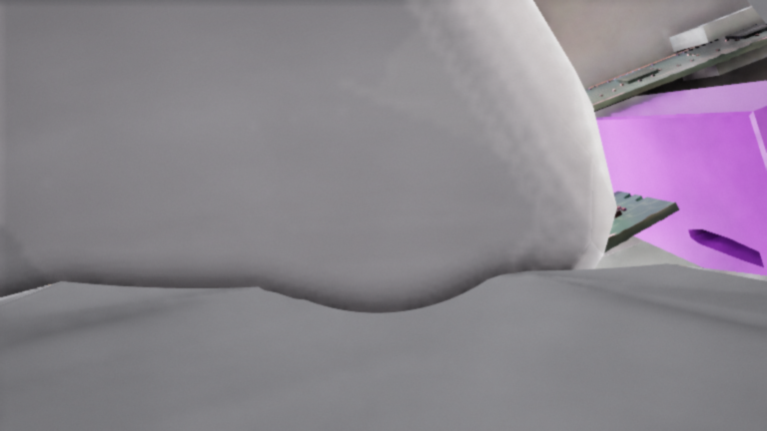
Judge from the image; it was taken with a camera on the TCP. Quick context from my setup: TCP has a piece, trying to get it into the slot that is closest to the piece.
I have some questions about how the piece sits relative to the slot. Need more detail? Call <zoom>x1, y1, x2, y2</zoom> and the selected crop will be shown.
<zoom>467, 20, 767, 320</zoom>
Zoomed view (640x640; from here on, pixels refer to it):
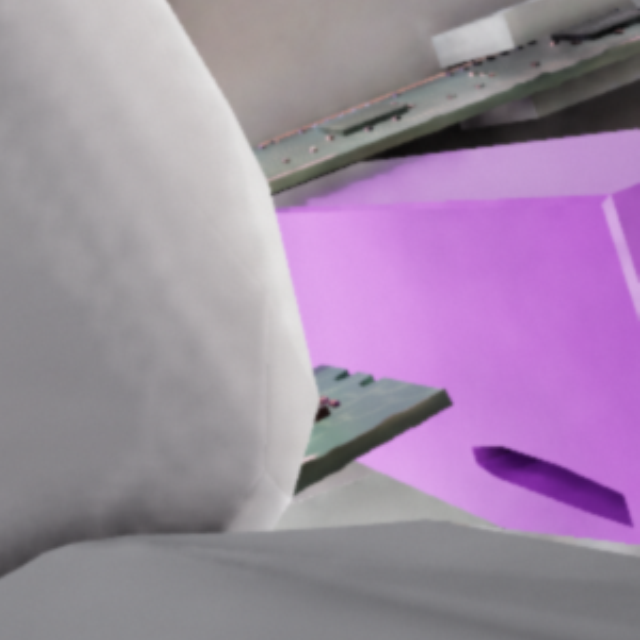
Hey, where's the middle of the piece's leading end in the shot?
(380, 381)
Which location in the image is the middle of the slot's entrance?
(542, 477)
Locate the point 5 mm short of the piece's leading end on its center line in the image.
(336, 405)
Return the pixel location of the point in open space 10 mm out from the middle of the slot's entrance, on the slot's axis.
(447, 512)
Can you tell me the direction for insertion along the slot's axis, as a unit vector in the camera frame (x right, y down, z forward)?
[0.93, -0.36, -0.06]
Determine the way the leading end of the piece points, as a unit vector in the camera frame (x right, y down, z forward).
[0.87, -0.49, -0.03]
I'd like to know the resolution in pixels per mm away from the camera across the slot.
3.8
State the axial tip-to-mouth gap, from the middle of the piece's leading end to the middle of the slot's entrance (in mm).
12 mm
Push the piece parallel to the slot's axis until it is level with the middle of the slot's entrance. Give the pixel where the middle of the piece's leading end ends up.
(493, 338)
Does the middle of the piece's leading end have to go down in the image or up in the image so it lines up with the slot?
Down
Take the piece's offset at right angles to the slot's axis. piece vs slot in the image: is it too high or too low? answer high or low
high
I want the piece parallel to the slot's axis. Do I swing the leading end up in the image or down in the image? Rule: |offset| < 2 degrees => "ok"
Down
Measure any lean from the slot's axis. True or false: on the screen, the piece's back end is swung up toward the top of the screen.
False
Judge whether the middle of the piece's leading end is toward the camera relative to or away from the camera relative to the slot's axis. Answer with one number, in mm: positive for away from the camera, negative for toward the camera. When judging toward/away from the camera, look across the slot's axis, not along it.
-4
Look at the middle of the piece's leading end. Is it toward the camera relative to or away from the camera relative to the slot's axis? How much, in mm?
Toward, 4 mm
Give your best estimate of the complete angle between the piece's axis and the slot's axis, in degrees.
9 degrees
